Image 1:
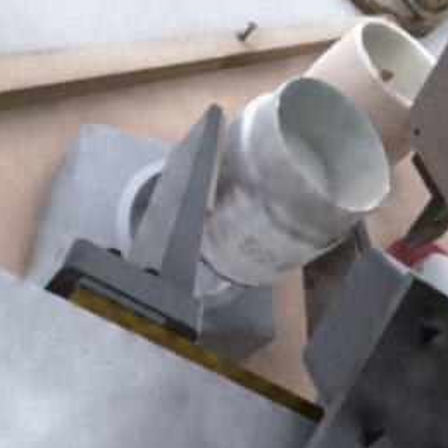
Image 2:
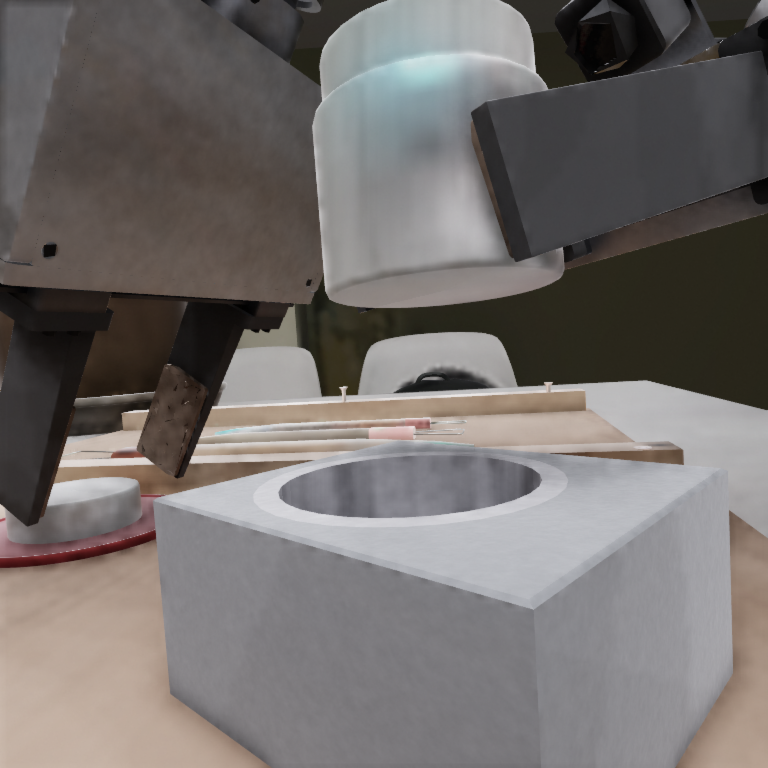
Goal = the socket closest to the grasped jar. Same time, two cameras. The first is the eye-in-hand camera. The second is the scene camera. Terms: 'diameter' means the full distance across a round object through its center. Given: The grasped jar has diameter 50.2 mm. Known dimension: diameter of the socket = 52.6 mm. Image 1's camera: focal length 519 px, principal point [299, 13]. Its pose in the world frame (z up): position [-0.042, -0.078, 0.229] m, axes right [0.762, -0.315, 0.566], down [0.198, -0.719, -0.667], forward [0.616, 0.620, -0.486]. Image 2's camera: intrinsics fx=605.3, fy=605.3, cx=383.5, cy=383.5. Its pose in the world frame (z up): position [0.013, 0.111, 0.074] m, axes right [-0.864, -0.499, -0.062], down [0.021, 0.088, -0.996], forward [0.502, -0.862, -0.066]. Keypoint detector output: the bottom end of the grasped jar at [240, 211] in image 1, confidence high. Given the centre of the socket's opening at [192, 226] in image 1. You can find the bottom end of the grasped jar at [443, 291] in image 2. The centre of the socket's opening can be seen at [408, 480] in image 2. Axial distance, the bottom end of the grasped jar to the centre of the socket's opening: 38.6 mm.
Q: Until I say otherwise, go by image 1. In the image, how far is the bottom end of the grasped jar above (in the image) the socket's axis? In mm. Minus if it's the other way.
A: -8

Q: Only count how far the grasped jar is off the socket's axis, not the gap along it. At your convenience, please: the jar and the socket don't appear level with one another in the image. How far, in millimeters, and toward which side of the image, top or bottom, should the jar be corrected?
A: Toward the top, 8 mm

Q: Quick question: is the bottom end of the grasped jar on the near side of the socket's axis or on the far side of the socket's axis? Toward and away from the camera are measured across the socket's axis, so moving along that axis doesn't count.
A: Near side

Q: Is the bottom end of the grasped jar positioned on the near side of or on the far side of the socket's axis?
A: Near side

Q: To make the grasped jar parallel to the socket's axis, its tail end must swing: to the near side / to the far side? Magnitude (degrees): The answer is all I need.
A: 1° to the near side

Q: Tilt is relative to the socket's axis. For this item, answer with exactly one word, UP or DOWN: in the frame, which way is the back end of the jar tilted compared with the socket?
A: DOWN
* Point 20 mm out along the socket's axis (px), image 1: [216, 202]
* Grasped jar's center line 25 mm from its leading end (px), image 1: [284, 178]
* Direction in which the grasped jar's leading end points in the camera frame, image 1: [-0.62, 0.61, 0.49]
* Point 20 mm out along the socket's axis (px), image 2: [402, 382]
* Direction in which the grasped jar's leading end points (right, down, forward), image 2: [0.08, 1.00, -0.01]
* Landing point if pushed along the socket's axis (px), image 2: [453, 468]
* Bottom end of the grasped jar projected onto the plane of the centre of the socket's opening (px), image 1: [188, 260]
